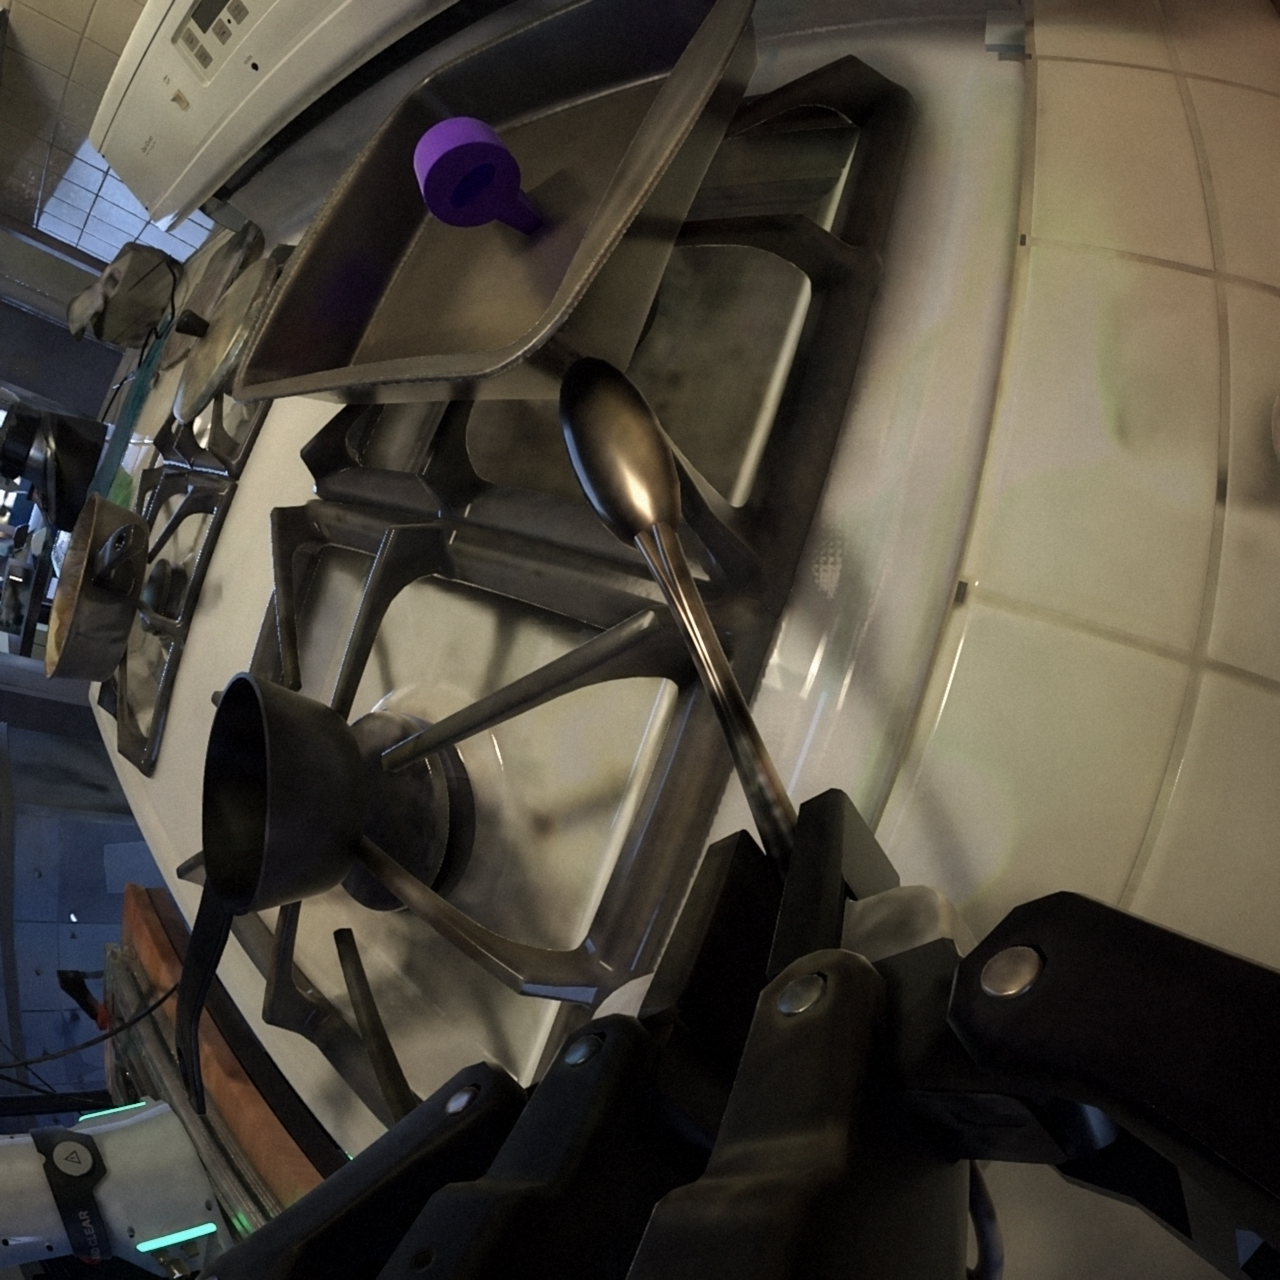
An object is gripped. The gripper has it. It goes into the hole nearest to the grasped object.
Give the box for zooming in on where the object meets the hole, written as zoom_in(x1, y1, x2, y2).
zoom_in(260, 10, 890, 640)
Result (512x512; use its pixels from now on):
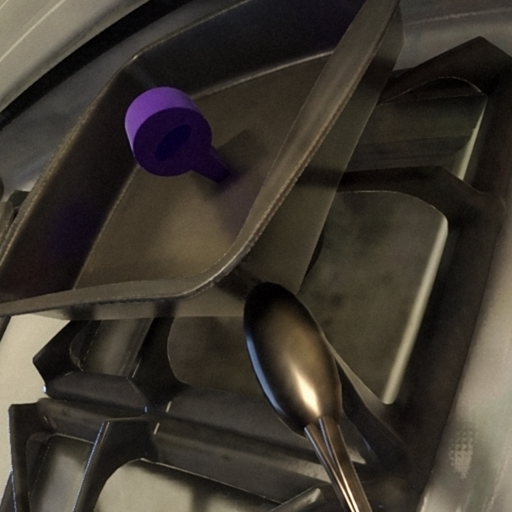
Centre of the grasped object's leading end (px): (255, 287)
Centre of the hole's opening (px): (172, 142)
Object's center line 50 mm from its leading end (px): (315, 410)
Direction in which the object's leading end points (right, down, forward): [-0.35, -0.84, 0.42]
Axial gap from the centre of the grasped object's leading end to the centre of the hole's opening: 124.3 mm
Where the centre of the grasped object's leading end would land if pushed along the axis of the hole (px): (179, 140)
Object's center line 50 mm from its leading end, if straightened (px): (316, 411)
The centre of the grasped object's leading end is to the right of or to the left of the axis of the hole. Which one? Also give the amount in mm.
Right, 3.2 mm
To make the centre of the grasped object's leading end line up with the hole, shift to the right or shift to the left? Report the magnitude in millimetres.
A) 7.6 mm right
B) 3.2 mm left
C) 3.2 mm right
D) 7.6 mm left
B
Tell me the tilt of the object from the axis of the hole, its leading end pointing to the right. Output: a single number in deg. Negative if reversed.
0.2
